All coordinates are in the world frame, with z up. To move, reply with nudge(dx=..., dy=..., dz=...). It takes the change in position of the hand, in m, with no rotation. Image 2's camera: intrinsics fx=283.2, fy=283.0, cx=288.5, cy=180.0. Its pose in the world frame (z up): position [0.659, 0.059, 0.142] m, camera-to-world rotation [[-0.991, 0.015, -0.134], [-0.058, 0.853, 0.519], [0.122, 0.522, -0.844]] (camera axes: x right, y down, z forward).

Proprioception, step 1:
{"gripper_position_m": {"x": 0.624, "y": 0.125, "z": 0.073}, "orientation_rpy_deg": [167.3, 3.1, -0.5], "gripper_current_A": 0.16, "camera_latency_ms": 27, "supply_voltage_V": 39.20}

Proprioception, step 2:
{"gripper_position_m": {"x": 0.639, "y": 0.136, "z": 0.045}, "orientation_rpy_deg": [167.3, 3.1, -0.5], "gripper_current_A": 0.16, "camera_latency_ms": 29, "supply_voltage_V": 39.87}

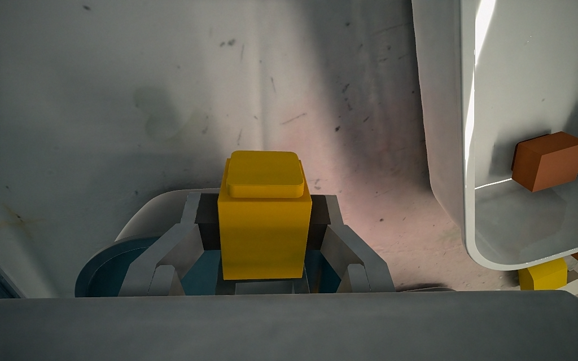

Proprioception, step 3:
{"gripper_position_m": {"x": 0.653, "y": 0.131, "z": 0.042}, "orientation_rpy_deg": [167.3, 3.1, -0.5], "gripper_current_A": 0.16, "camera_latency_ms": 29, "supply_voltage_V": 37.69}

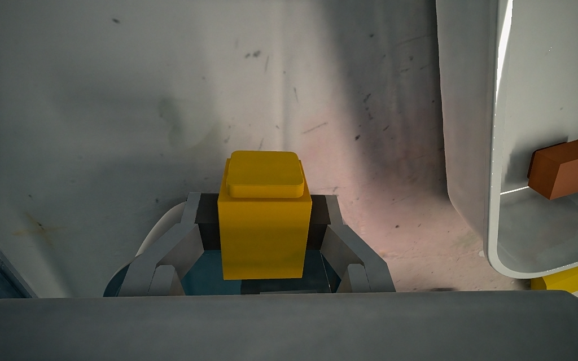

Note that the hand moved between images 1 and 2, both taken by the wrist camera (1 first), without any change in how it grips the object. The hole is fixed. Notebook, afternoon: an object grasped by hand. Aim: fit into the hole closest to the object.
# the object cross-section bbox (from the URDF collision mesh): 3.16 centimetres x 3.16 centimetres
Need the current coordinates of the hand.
{"x": 0.653, "y": 0.131, "z": 0.042}
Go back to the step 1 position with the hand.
nudge(dx=-0.029, dy=-0.006, dz=0.031)
